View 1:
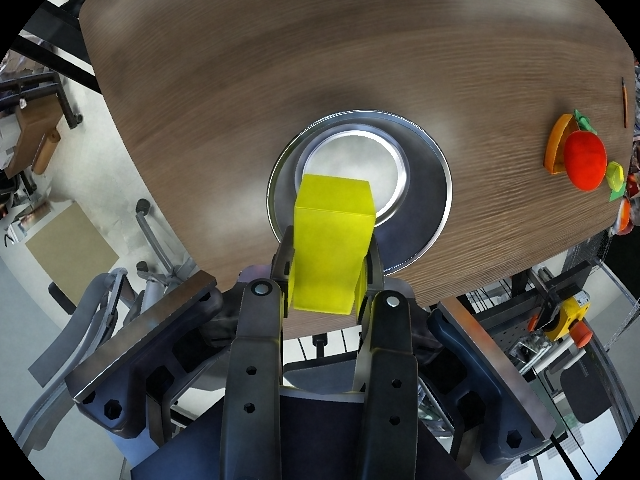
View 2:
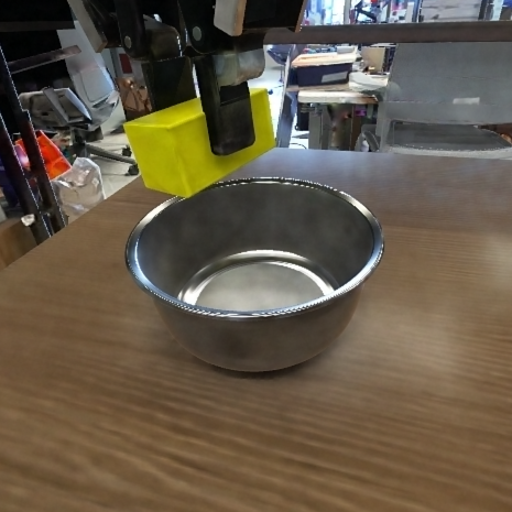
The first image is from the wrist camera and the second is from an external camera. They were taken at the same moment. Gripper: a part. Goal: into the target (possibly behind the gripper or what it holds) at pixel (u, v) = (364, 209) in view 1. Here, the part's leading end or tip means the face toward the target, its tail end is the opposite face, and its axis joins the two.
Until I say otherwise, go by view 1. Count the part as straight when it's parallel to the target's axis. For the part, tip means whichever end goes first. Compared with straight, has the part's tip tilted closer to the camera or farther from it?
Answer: Closer to the camera.
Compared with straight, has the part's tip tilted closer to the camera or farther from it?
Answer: Closer to the camera.
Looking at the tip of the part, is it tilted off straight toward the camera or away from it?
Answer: Toward
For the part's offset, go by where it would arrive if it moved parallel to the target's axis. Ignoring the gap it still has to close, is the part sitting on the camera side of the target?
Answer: Yes
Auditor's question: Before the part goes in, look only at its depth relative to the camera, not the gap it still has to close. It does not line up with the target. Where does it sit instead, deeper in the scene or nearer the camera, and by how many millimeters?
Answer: Nearer the camera, 7.4 mm
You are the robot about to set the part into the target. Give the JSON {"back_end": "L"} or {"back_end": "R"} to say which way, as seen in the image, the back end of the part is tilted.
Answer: {"back_end": "L"}
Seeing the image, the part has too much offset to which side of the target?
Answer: The left
